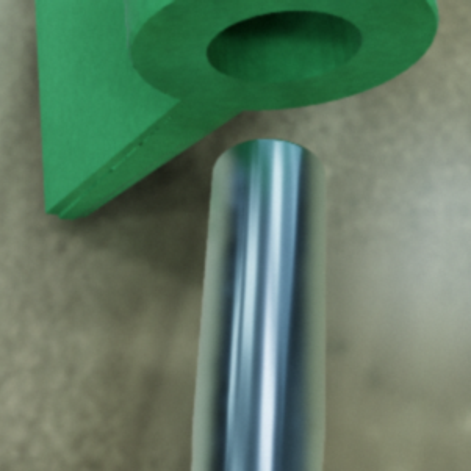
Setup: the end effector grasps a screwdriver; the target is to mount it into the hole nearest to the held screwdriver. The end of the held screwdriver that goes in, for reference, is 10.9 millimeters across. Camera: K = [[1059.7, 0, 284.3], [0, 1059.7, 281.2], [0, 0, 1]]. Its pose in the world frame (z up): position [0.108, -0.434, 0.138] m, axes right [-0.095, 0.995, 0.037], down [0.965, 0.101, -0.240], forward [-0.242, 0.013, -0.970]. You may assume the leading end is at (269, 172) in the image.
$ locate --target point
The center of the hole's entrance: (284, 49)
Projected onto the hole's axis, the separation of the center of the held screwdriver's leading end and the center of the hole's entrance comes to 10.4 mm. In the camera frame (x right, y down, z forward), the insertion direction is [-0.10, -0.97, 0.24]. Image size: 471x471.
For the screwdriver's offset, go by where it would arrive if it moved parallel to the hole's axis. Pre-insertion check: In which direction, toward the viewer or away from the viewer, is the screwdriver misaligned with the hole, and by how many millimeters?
Away from the viewer, 4 mm
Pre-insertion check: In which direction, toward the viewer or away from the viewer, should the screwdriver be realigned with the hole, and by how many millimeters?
Toward the viewer, 4 mm
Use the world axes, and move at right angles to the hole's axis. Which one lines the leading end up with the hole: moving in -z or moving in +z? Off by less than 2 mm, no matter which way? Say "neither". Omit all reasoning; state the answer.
+z
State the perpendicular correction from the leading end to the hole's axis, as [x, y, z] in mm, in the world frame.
[-0.4, 2.2, 4.7]
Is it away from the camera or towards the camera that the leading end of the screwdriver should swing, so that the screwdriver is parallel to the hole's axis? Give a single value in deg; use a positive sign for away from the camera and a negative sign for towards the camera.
-19
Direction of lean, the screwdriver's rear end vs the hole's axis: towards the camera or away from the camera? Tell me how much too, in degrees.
19° towards
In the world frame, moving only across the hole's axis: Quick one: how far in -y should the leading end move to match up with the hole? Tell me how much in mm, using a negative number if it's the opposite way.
-2
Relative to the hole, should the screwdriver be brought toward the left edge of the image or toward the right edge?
It should be brought toward the right edge.
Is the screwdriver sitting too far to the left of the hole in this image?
Yes
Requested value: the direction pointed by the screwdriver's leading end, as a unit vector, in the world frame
[-0.94, -0.06, -0.32]
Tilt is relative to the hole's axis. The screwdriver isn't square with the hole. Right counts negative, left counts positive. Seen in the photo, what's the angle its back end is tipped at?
6°
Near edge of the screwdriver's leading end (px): (267, 135)
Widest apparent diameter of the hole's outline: 157 px
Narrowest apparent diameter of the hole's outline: 70 px
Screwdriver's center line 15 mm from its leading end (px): (264, 307)
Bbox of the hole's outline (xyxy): [206, 10, 362, 82]
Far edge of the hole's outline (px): (287, 81)
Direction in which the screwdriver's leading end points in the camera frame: [0.02, -0.84, 0.54]
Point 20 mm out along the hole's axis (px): (306, 255)
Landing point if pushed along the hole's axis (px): (259, 72)
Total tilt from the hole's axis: 20°
